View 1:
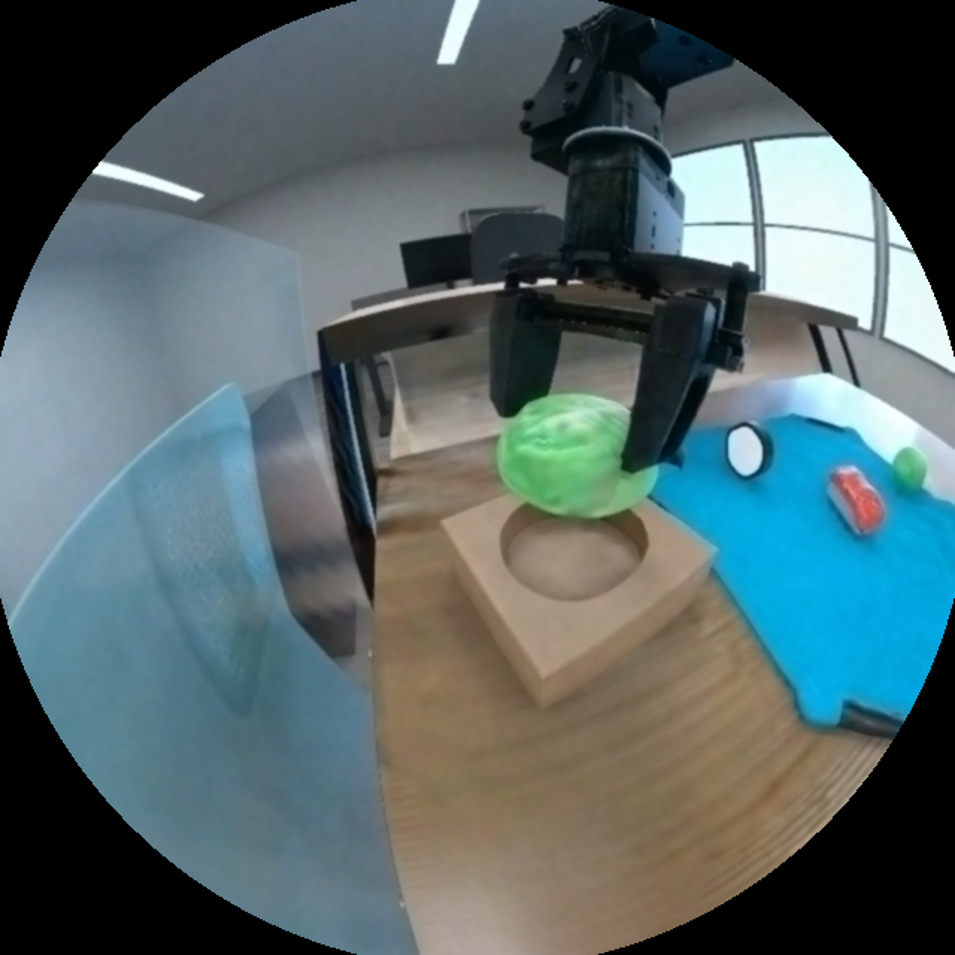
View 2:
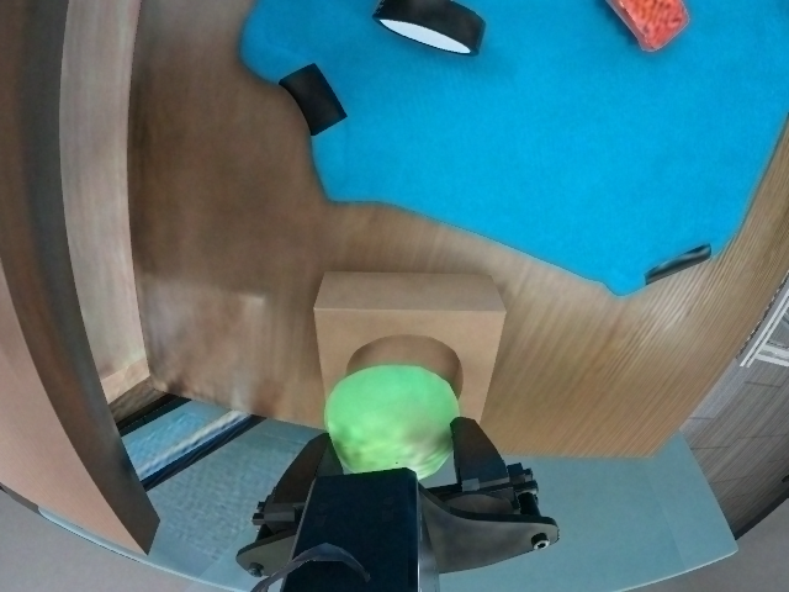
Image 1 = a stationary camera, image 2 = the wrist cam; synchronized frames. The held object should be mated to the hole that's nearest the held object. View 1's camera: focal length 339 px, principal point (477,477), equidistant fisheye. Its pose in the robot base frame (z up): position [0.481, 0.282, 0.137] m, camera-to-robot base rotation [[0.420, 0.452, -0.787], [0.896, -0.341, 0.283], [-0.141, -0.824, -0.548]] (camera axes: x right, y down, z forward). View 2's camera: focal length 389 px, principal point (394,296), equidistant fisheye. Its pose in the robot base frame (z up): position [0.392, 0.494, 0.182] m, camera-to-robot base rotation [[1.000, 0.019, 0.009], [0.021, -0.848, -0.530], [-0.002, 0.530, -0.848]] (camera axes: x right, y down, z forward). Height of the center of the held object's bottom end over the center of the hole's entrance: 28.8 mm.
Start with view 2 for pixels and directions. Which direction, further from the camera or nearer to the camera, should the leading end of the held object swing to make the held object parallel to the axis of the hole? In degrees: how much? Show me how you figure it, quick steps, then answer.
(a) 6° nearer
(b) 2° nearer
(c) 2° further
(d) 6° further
Leading end at (393,418)
20 mm back along its center line: (394,450)
If it were straight, that would be at (393,453)
The difference has a component of 2.9 px nearer to the camera
At about 1.32 px/mm, that's 2.9 / 1.32 = 2.2 mm
Its rear end leans asin(2.2 / 20) = 6° that way, so its leading end points further from the camera
=> a
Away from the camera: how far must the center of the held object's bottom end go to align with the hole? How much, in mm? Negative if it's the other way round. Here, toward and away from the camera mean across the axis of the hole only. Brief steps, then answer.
View 2: leading end at (393,418), hole at (405,383)
View 1: leading end at (576,468), hole at (573,536)
Let g be the gap along the axis, d the offset away from view 2's camera, and s the offset to the right in view 2
s ≈ -6.1 mm
In view 2 it looks 16.2 mm out along the axis: 0.71 g + 0.71 d + 0.01 s = 16.2
In view 1 it looks 26.4 mm out along the axis: 0.72 g - 0.47 d - 0.52 s = 26.4
Solving: g = 28.6 mm, d = -5.7 mm
=> +5.7
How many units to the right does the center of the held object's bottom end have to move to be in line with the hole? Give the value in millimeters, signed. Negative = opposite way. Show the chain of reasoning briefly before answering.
Leading end at (393,418), hole at (405,383)
Gap along the axis ≈ 28.8 mm
Pushed straight in, it lands at (393,375)
Its miss has a component of 11.8 px to the left
Scale that way ≈ 1.92 px/mm
Offset = 11.8 / 1.92 = 6.1 mm
=> +6.1
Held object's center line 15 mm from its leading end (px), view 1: (581,433)
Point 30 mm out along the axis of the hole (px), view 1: (576,478)
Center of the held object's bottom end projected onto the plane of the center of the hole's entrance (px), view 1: (574,523)
